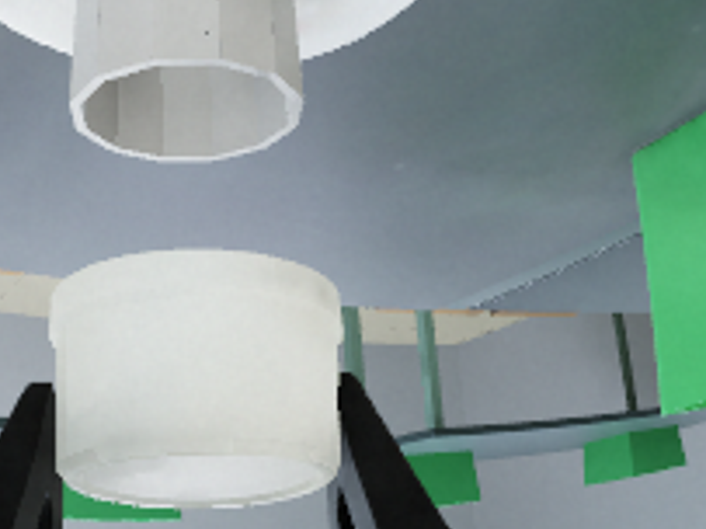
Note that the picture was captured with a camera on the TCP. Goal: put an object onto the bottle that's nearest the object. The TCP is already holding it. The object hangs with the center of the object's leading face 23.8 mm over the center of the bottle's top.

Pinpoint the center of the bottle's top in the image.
x=186, y=115

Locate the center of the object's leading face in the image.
x=196, y=306

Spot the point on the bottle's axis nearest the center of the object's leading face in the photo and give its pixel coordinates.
x=189, y=282

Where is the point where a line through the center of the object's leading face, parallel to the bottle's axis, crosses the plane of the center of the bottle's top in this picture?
x=193, y=153

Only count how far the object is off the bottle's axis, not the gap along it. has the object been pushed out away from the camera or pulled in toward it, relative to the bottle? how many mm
pushed out away from the camera, 12.8 mm

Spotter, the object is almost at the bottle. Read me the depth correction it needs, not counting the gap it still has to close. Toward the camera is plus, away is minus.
+12.8 mm

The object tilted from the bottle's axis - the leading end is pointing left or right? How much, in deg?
0°

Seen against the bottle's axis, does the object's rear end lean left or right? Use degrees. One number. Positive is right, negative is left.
0

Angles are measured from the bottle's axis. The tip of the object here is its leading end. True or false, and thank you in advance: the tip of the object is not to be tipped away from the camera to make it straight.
True

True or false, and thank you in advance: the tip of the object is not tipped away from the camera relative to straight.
False
